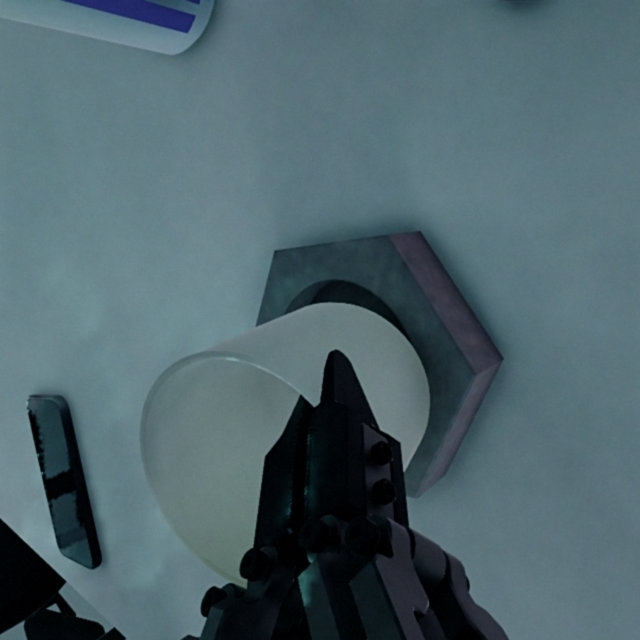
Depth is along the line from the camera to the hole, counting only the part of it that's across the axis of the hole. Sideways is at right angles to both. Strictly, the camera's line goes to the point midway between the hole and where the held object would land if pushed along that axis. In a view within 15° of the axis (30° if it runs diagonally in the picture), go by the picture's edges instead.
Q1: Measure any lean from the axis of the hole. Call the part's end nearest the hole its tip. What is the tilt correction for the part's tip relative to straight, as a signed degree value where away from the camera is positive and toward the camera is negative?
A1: -11°
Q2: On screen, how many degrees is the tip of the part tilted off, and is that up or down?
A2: 9°, up
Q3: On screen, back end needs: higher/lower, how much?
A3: Higher, 9°
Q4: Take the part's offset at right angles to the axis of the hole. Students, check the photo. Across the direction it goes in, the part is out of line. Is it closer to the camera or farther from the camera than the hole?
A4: Closer
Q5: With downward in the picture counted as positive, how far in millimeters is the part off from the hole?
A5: +8.5 mm
